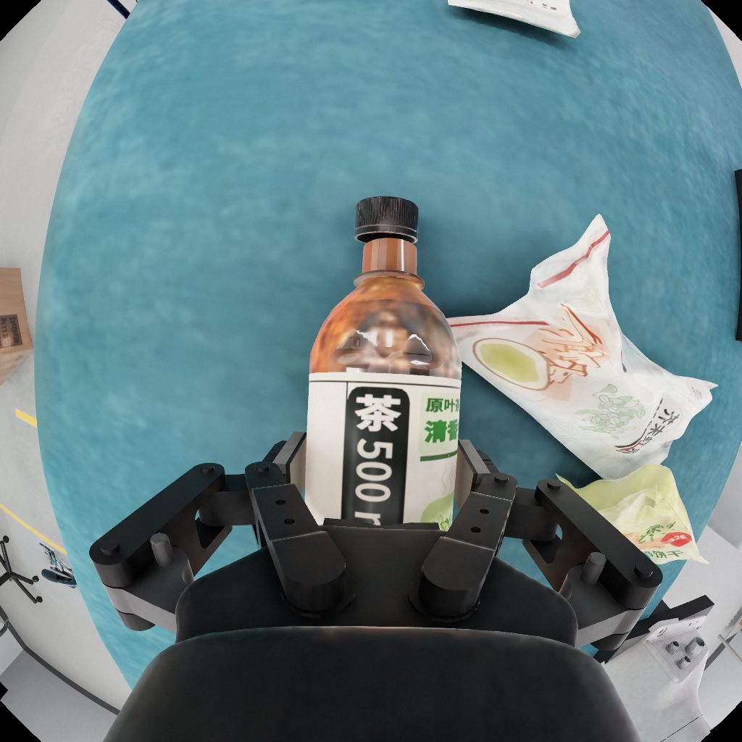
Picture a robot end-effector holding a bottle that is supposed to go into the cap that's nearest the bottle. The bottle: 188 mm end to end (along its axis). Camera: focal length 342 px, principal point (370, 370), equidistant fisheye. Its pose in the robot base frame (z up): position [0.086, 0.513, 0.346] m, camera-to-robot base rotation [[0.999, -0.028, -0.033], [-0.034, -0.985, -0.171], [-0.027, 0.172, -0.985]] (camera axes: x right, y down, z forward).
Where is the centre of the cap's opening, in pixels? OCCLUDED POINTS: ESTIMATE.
(385, 239)
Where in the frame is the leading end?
(390, 249)
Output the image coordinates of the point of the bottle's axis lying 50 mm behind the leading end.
(386, 355)
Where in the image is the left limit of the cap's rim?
(356, 238)
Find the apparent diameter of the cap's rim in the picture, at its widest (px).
58 px
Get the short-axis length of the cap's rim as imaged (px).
12 px
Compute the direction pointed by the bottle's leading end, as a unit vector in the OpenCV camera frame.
[0.05, -1.00, 0.07]
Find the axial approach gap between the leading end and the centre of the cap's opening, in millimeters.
4.8 mm
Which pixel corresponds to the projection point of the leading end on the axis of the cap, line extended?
(385, 249)
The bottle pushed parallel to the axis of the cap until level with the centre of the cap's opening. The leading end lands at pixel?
(390, 239)
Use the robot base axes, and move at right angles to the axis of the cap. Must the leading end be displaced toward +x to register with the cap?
No
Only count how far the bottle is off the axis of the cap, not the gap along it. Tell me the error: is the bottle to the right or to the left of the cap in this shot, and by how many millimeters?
To the right, 2.2 millimeters
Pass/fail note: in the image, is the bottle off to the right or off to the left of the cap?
Off to the right
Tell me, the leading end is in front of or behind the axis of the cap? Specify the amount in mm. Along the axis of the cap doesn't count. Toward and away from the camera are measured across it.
Hard to tell from this view: probably between 5.0 mm in front and 5.0 mm behind. A closer look or another angle would help.
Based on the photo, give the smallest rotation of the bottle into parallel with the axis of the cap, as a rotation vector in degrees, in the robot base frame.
[14, -1, 0]
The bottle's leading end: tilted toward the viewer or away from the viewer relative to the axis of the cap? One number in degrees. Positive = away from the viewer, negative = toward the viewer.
14
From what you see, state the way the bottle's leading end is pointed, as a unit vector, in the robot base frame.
[0.07, 0.97, -0.25]
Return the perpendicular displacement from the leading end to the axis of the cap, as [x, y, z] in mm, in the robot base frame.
[-2.2, 0.2, 0.5]
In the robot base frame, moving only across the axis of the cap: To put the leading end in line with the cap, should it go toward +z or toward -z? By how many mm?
Hard to tell from this view: probably between 2.0 mm -z and 8.0 mm +z. A closer look or another angle would help.
